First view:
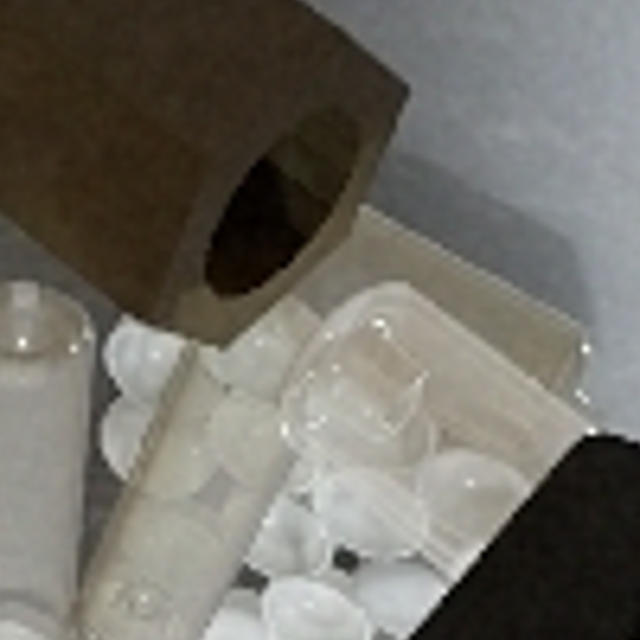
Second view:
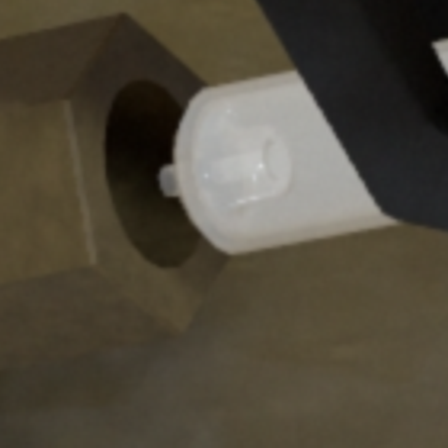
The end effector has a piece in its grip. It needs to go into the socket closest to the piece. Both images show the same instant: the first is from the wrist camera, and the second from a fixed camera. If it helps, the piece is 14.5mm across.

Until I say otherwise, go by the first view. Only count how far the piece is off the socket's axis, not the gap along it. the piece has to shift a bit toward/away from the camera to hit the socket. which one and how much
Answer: toward, 1.7 mm

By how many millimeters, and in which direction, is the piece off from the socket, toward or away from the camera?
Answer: 1.7 mm away from the camera

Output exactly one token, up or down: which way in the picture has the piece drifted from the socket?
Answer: down

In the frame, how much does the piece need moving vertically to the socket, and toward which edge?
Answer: 6.5 mm, toward the top edge

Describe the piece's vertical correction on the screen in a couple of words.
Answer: Move it up
